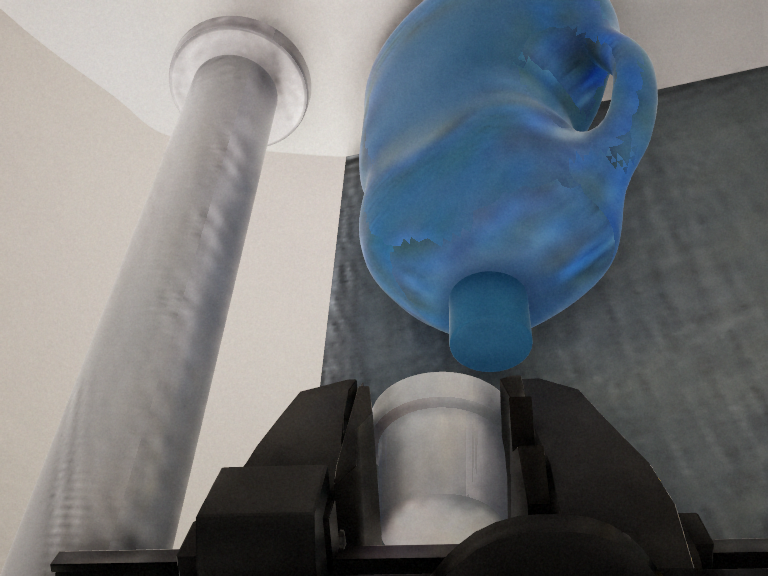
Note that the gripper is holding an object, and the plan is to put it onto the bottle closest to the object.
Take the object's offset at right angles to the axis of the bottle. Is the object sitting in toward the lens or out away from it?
out
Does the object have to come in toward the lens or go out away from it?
in
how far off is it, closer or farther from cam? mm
farther, 2 mm
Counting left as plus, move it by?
-9 mm
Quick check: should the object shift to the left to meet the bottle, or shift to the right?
It should shift to the right.
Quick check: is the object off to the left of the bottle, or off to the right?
It's off to the left.
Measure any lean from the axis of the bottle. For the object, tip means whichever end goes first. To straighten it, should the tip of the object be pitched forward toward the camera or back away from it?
The tip should be pitched forward toward the camera.
